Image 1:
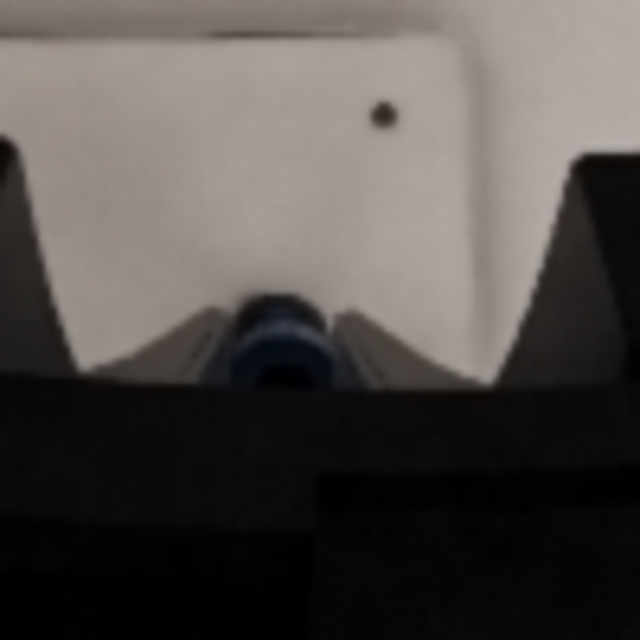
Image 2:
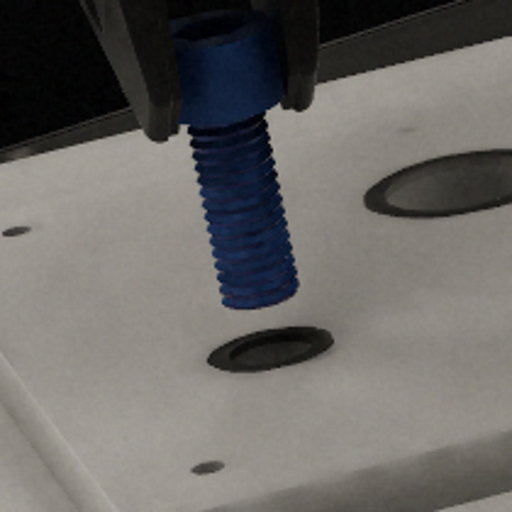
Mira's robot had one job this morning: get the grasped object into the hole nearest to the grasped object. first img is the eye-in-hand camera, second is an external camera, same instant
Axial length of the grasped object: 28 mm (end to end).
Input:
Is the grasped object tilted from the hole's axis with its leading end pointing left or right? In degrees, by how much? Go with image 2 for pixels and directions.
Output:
Left, 1°
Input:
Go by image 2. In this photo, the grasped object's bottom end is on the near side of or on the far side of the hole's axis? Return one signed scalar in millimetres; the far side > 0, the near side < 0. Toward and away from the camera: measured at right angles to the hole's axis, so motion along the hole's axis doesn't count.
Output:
-2
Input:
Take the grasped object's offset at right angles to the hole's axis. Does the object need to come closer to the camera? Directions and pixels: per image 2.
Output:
No.
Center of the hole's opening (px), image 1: (279, 340)
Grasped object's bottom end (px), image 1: (282, 338)
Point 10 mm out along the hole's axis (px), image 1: (280, 358)
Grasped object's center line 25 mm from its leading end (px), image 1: (279, 381)
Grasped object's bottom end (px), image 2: (261, 296)
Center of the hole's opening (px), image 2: (271, 349)
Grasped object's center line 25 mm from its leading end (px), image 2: (221, 61)
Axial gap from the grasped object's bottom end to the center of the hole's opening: 6 mm
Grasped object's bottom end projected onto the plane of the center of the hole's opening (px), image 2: (271, 354)
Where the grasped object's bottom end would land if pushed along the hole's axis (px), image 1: (282, 328)
